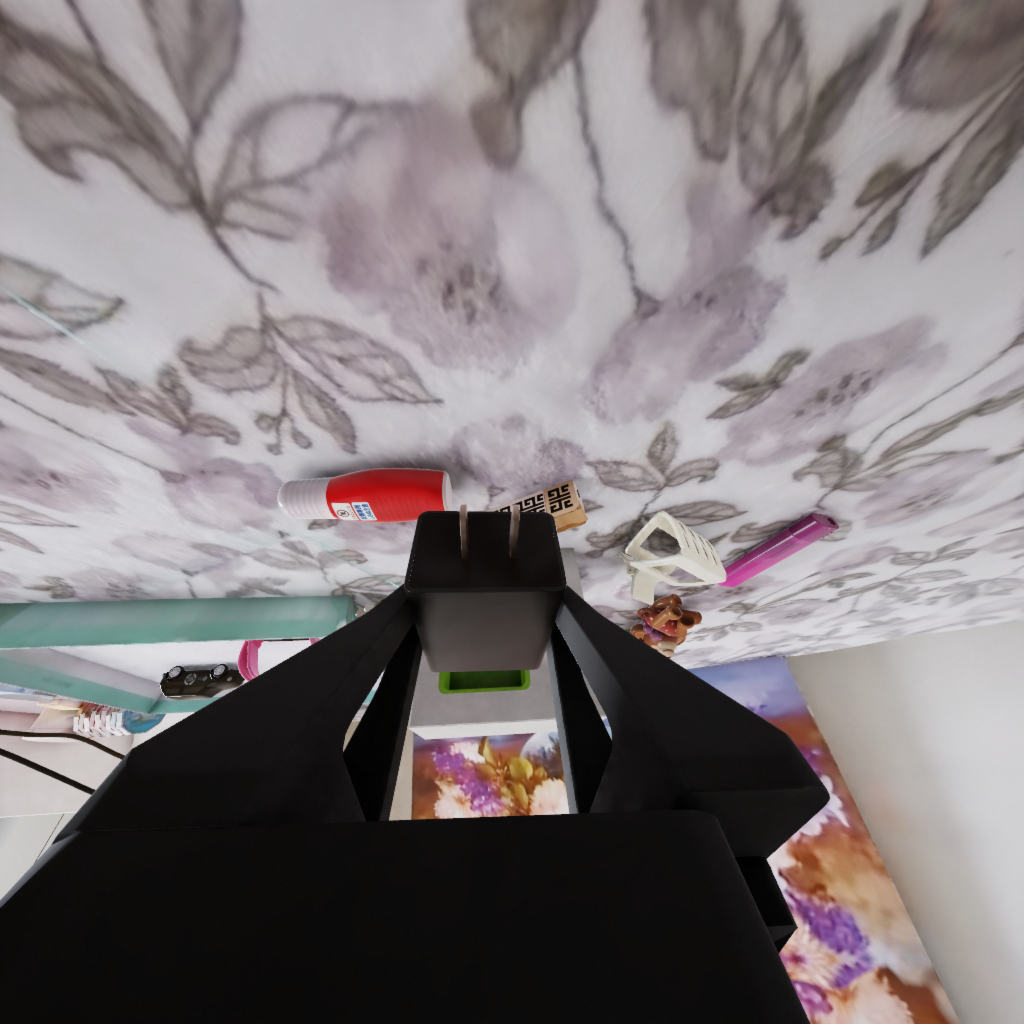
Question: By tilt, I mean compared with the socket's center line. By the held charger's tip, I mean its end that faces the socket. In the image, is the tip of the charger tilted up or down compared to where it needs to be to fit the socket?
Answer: down
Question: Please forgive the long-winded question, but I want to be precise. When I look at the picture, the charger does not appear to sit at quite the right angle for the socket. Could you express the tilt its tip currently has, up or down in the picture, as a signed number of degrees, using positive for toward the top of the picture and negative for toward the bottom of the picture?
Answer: -6.2°
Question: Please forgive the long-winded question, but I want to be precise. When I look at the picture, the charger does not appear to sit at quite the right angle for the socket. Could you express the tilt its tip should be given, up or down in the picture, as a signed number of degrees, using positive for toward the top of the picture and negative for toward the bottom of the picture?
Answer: +6.2°
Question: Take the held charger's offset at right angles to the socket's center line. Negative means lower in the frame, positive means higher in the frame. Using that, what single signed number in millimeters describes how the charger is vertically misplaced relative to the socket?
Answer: -7.8 mm
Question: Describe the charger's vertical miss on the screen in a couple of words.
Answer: Too far down
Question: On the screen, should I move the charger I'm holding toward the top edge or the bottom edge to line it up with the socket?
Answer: top
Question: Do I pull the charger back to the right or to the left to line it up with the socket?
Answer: left
